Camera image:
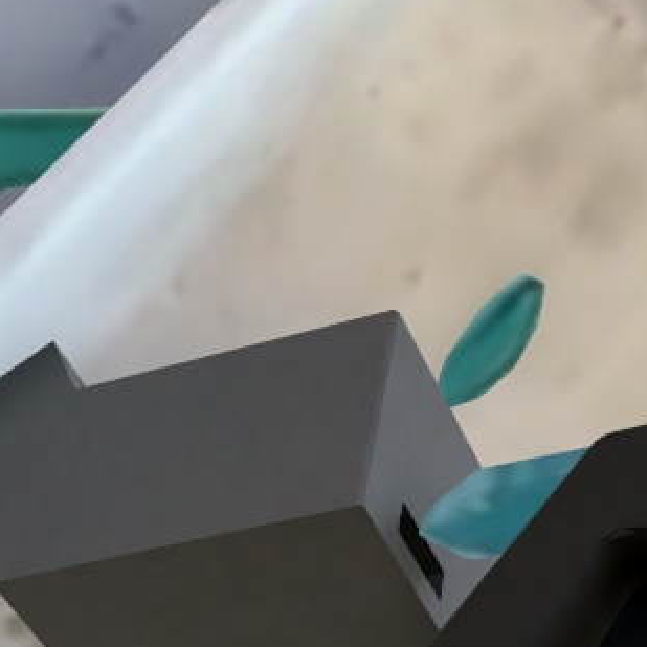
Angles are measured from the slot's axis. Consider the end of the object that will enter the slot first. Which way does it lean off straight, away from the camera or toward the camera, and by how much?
Away from the camera, 13°
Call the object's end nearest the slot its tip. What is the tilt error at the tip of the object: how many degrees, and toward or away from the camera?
13° away from the camera
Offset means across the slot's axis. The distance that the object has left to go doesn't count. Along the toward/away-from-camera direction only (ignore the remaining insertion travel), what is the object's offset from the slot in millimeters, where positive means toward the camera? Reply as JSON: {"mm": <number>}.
{"mm": 2.3}
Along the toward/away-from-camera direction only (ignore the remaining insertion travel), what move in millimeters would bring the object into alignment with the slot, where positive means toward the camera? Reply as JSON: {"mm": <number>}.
{"mm": -2.3}
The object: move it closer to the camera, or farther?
Farther
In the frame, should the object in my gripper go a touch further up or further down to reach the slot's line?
down
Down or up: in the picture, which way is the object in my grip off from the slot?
up
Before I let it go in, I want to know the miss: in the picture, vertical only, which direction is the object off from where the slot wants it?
Up
